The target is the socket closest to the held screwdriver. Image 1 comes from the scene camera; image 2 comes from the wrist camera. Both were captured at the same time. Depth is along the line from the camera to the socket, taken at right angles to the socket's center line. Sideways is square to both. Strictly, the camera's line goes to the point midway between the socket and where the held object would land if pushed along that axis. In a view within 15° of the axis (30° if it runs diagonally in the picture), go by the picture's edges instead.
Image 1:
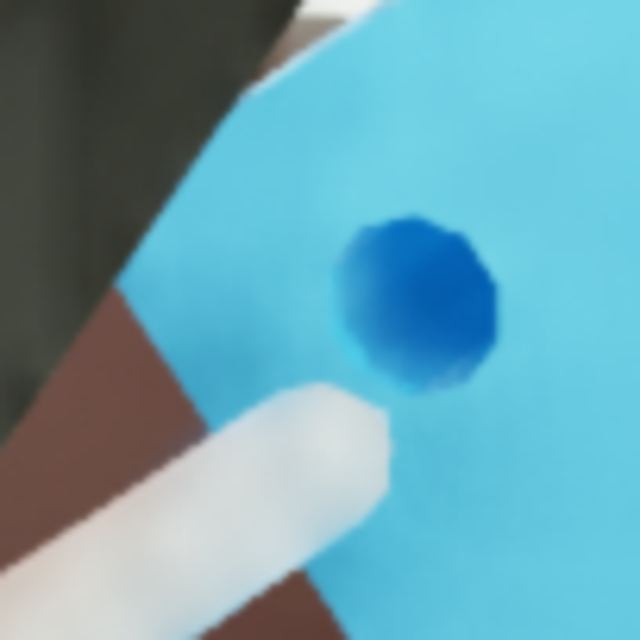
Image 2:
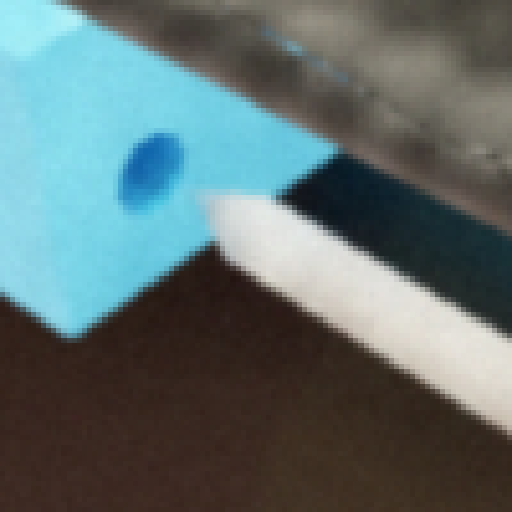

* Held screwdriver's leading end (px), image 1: [387, 411]
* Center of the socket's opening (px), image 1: [412, 306]
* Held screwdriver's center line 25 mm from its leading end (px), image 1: [97, 607]
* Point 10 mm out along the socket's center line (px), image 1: [303, 387]
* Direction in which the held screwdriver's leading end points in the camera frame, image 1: [0.36, -0.23, 0.90]
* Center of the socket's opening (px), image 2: [151, 174]
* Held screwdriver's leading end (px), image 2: [185, 189]
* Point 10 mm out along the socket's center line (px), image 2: [260, 239]
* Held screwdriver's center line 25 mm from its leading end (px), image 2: [461, 357]
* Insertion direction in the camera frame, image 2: [-0.77, -0.30, 0.56]
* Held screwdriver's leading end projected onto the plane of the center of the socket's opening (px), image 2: [183, 188]
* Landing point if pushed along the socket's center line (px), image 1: [389, 410]
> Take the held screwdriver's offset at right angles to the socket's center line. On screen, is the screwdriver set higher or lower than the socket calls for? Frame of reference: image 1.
lower
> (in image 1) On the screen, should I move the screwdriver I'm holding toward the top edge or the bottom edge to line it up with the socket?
top
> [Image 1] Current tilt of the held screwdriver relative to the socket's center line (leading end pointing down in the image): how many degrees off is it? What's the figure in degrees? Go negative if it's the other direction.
1.2
